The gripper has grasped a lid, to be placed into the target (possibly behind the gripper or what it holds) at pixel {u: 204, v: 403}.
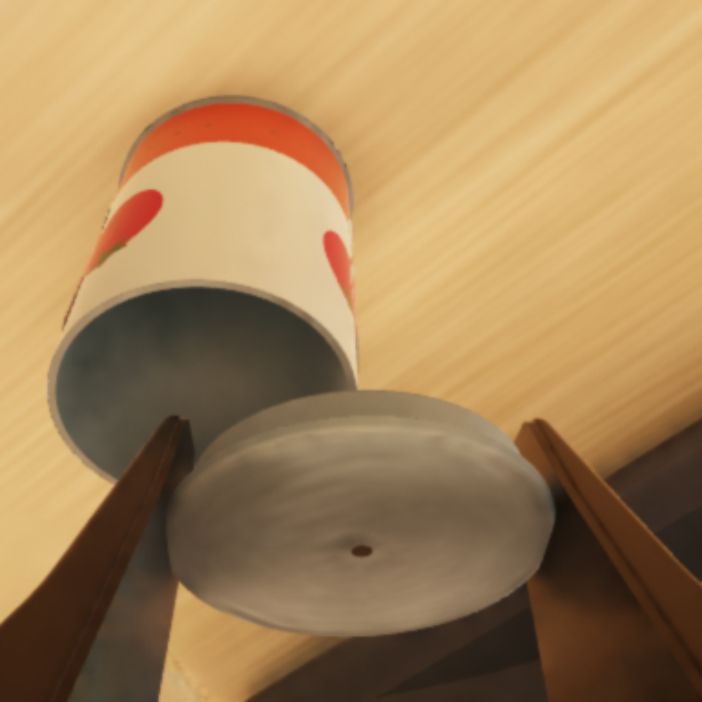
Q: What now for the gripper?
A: Tilt the lid's tail end 9° closer to the camera, pivoting on its leading end. Move the lid 21 mm left and 6 mm farther from the camera. Then push it straight in.
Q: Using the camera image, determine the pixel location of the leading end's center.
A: [359, 493]
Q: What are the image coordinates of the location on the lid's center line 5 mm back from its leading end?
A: [360, 531]
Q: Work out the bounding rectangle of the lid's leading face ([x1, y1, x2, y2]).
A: [189, 388, 526, 576]
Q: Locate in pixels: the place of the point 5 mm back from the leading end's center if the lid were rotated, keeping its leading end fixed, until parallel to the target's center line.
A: [360, 527]
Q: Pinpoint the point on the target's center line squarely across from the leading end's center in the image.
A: [185, 523]
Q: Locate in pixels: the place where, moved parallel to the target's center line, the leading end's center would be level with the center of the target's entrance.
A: [354, 376]
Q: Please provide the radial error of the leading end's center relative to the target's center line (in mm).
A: 22
